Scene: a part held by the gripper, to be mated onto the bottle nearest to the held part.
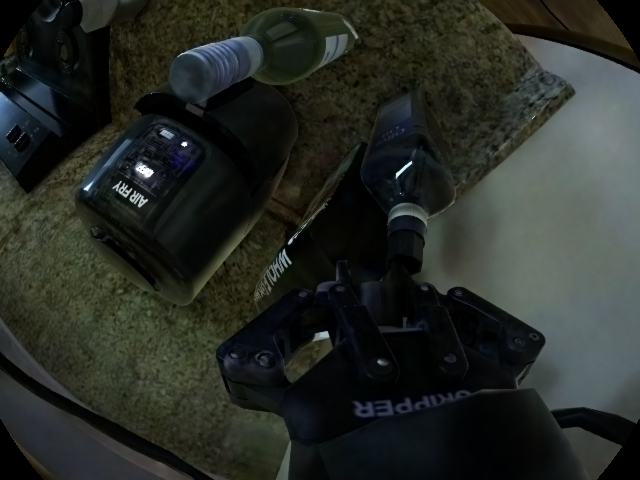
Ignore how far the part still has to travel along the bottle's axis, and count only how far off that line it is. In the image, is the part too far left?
Yes

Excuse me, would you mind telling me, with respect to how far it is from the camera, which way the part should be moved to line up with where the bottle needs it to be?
Farther from the camera

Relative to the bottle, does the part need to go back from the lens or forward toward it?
Back from the lens, 5 mm.

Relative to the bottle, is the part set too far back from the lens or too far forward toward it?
Too far forward toward the lens, 5 mm.

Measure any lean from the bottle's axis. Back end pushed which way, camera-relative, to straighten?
Toward the camera.

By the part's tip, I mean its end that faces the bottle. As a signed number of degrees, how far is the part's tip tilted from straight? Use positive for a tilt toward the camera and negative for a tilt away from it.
+7°

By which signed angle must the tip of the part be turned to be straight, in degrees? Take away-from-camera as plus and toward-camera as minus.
+7°

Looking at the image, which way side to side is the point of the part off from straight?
Left

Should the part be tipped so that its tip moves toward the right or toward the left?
Its tip should move toward the right.
